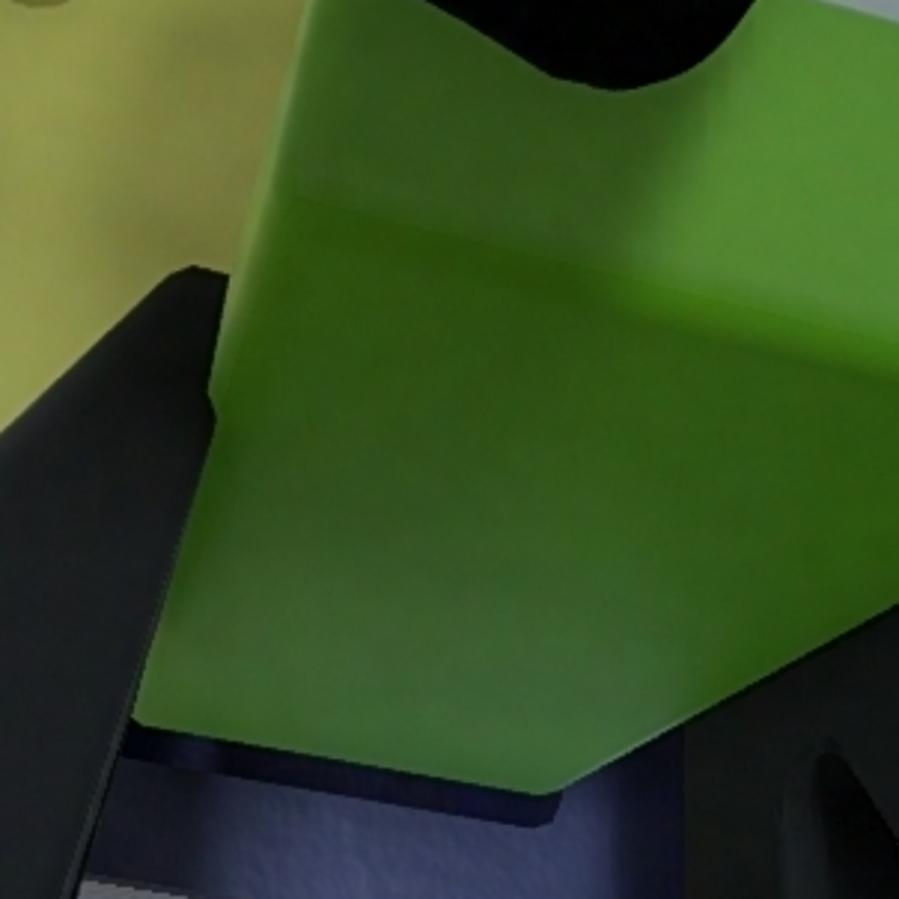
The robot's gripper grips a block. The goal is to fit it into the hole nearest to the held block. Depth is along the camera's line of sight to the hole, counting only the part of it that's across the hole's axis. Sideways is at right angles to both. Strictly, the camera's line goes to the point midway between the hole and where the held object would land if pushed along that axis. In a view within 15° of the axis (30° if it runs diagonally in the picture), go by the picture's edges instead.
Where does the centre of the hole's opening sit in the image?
[350, 661]
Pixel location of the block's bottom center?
[356, 646]
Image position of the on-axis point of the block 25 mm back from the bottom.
[462, 510]
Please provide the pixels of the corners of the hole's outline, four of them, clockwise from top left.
[158, 504], [568, 584], [560, 834], [93, 752]
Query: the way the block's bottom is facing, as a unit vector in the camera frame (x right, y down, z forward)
[-0.26, 0.59, 0.76]
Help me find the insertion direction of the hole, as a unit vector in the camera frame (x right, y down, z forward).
[-0.21, 0.61, 0.76]
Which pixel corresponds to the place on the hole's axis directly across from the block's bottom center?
[358, 646]
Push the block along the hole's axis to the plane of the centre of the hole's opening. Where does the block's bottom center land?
[347, 661]
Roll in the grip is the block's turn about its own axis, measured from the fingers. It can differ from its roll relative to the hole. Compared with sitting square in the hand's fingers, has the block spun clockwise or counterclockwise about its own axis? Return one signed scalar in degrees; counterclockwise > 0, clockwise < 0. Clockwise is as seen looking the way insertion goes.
0.9
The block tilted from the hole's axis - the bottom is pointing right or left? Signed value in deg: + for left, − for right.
3.1
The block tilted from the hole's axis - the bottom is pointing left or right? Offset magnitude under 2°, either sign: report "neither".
Left
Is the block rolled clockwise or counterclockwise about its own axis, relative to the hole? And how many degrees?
Counterclockwise, 0.7°
